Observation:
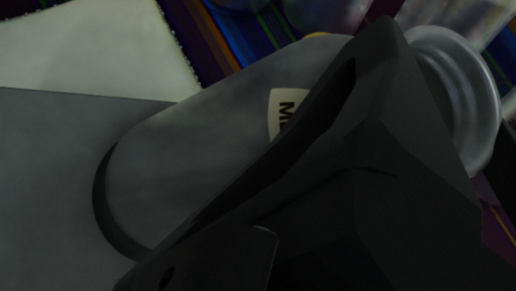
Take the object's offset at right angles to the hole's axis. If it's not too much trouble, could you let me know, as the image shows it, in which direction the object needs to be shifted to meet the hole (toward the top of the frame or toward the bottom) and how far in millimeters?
Toward the bottom of the frame, 2.9 mm
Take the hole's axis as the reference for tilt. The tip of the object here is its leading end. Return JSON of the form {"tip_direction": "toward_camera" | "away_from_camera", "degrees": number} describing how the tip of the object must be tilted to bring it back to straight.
{"tip_direction": "away_from_camera", "degrees": 2}
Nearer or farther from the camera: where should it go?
nearer
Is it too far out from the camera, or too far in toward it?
Too far out from the camera, 3.5 mm.
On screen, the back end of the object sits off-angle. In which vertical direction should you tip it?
Up
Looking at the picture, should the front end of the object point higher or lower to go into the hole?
lower
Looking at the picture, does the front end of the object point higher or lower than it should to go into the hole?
higher
